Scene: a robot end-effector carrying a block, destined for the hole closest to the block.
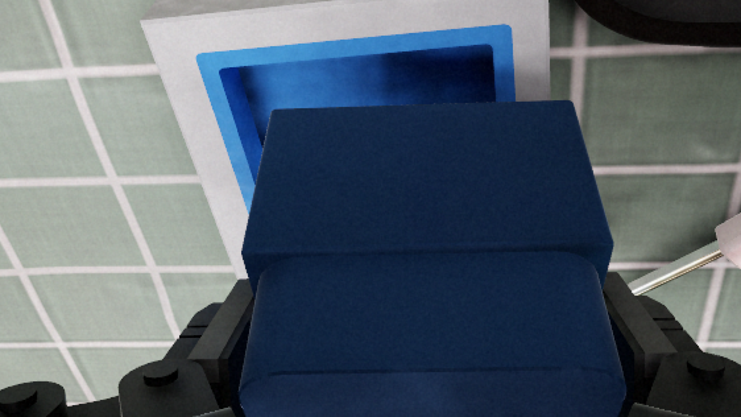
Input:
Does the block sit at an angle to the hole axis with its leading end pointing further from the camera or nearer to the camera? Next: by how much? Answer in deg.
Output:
6 degrees nearer

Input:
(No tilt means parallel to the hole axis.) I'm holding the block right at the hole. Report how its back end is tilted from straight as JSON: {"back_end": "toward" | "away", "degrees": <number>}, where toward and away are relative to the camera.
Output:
{"back_end": "away", "degrees": 6}

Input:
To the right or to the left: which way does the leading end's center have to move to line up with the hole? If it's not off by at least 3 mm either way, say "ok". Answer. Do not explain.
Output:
left

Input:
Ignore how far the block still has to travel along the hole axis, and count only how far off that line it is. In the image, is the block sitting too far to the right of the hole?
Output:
Yes

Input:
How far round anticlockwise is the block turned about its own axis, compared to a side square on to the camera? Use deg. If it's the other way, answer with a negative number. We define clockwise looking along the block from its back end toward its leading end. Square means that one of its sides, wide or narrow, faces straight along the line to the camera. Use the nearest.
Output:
0

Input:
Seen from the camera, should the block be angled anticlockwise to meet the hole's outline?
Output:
Yes

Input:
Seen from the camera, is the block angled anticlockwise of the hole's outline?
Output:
No

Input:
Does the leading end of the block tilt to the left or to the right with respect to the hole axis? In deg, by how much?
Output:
4 degrees left

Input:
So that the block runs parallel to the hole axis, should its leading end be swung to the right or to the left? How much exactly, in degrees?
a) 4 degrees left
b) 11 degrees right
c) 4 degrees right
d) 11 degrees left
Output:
c

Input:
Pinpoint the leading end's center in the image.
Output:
[423, 206]

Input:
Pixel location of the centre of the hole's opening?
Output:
[372, 166]

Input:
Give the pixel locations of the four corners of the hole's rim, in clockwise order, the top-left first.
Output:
[217, 68], [492, 43], [507, 251], [280, 263]

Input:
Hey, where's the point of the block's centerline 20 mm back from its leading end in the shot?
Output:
[425, 275]

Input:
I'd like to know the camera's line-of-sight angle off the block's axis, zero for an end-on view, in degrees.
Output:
48

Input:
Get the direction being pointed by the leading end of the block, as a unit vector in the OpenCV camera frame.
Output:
[0.01, -0.66, 0.75]

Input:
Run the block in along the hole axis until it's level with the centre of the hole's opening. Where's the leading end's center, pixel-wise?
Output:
[425, 169]

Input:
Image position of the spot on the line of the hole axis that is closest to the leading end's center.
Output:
[367, 203]

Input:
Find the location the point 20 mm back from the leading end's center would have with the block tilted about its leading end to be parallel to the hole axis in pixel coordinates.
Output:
[419, 268]
